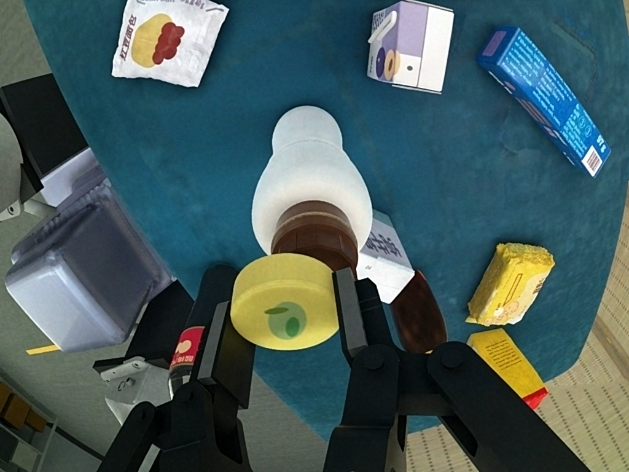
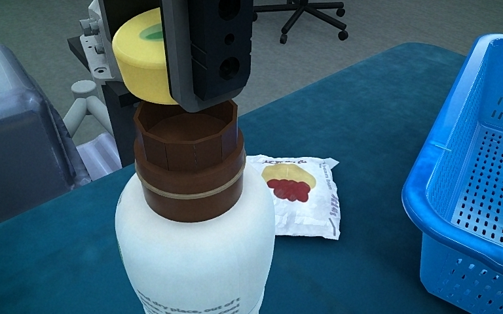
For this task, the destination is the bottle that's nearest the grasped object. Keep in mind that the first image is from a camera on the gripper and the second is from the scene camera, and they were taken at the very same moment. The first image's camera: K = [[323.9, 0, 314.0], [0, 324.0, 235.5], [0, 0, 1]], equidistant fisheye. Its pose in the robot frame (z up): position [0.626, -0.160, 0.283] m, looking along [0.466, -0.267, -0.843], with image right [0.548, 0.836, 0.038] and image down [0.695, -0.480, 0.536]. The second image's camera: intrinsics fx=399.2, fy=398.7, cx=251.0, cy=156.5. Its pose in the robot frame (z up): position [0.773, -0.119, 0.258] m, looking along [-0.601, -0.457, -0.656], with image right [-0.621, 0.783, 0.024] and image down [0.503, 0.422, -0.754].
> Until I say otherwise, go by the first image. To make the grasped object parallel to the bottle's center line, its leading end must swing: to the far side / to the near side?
far side
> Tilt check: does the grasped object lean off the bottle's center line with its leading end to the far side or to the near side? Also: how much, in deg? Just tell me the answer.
near side, 6.3°
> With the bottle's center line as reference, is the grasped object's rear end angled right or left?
right
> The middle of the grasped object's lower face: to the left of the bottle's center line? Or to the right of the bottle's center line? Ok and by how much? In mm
left, 11.6 mm
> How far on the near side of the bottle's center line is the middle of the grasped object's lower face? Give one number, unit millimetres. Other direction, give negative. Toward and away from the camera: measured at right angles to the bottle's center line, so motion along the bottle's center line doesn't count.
2.1
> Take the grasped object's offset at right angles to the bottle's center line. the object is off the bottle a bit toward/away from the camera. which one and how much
toward, 2.1 mm
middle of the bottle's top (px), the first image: (316, 279)
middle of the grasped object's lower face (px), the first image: (286, 290)
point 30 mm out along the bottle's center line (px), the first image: (319, 336)
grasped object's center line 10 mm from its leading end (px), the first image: (287, 311)
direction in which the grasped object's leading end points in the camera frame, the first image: [-0.07, -0.62, 0.78]
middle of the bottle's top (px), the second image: (186, 111)
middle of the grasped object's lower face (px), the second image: (184, 70)
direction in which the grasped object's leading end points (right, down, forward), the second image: [0.07, 0.71, 0.70]
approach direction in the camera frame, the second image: [-0.02, 0.75, 0.66]
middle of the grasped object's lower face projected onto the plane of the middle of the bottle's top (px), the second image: (186, 92)
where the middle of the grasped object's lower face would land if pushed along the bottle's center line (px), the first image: (287, 275)
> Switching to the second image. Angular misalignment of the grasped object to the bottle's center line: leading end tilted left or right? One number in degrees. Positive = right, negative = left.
5.9
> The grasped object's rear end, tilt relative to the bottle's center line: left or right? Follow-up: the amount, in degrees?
left, 5.9°
